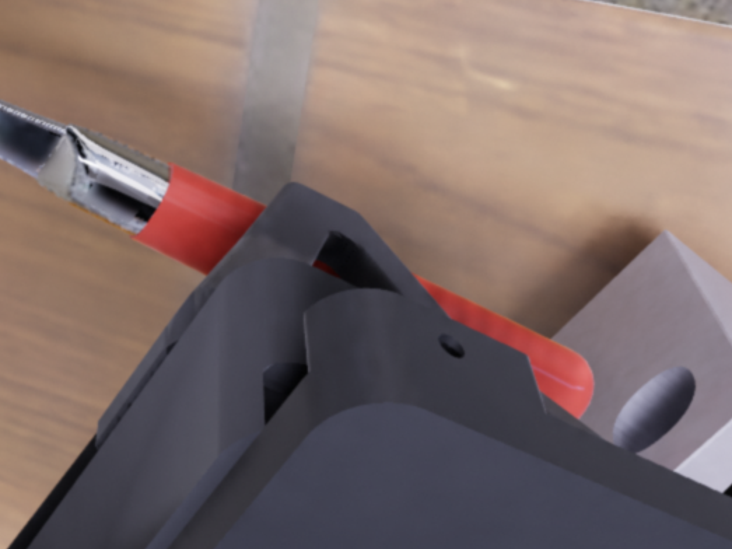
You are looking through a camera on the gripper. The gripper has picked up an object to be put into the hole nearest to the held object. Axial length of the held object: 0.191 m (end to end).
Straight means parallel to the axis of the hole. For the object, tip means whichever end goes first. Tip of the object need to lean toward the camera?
Yes
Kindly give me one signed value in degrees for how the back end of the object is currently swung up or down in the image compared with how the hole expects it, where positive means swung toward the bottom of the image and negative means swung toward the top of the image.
+7.8°
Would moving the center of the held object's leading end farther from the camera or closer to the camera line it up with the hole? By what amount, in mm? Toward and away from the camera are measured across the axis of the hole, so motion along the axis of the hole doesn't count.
closer, 3 mm
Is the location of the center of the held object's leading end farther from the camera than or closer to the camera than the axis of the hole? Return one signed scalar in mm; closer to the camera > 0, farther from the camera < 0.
-3
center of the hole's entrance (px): (653, 410)
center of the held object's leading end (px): (576, 405)
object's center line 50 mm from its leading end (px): (350, 296)
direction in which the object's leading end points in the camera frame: [0.79, 0.44, 0.42]
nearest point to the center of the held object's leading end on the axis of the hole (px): (607, 376)
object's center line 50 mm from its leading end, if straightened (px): (367, 256)
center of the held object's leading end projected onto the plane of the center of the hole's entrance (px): (622, 438)
